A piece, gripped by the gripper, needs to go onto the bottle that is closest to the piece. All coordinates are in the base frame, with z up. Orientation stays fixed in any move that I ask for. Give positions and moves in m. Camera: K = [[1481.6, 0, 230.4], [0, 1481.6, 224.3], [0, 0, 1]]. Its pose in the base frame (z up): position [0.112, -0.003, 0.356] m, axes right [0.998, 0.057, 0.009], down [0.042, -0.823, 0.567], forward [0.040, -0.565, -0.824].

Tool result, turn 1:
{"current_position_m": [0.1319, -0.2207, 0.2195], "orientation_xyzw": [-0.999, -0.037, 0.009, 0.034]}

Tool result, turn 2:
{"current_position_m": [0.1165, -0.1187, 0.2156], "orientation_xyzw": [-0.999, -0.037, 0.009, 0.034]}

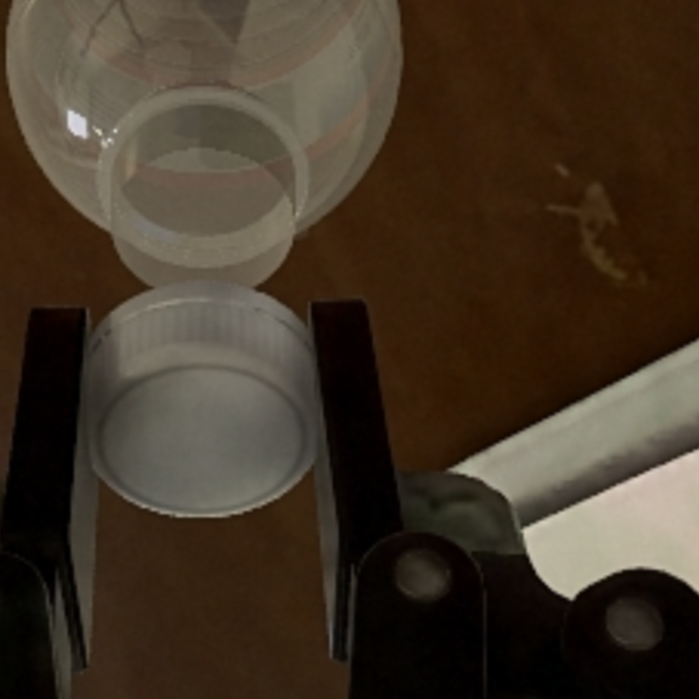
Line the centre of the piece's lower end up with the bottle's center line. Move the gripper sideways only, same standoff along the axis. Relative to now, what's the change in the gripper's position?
[-0.0002, 0.0040, 0.0000]
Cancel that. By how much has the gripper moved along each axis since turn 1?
[-0.0154, 0.1020, -0.0039]
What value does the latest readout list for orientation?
[-0.999, -0.037, 0.009, 0.034]
